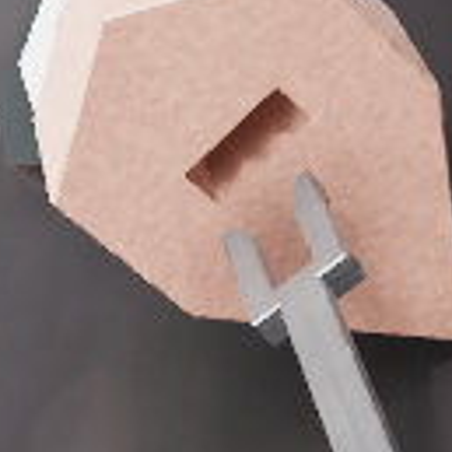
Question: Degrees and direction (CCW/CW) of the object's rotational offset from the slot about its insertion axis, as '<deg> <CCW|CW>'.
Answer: 6 CW
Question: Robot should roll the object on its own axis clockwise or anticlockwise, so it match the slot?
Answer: anticlockwise
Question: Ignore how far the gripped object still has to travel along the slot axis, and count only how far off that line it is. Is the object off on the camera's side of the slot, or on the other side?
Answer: the other side
